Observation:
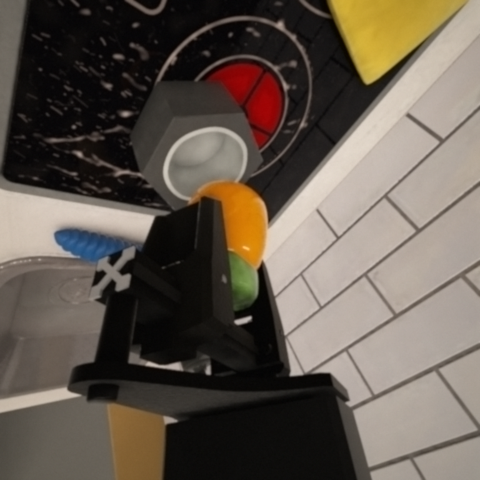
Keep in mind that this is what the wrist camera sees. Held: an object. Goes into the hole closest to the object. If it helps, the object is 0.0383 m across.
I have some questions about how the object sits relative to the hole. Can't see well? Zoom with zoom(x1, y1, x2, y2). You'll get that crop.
zoom(130, 70, 320, 260)
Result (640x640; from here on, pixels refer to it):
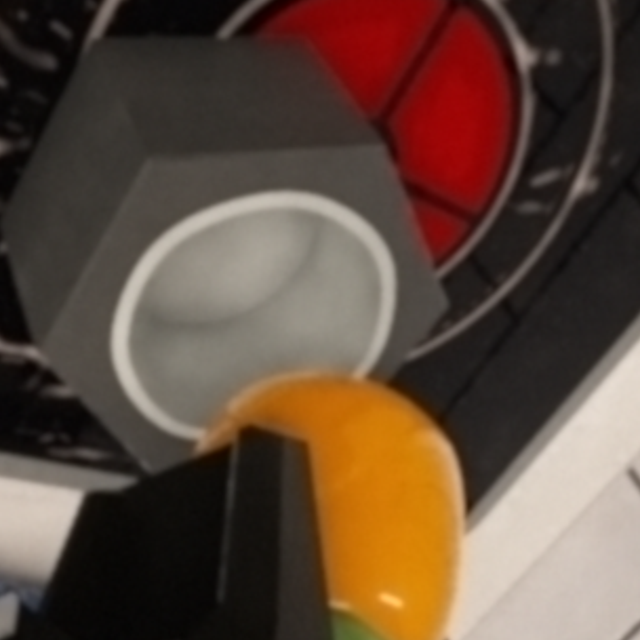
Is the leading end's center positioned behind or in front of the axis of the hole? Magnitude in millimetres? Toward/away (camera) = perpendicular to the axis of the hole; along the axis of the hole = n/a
behind, 3.8 mm
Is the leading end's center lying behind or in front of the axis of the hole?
behind
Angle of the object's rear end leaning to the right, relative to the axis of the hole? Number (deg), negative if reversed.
-28
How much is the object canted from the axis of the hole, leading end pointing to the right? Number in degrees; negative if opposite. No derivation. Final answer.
28
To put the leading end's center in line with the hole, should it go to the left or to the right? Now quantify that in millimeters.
left, 2.2 mm
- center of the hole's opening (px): (259, 330)
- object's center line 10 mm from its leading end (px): (323, 500)
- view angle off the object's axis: 52 degrees
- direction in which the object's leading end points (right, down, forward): [0.11, -0.85, 0.52]
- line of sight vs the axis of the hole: 41 degrees
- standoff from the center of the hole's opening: 22.3 mm
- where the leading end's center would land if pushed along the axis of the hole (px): (281, 340)
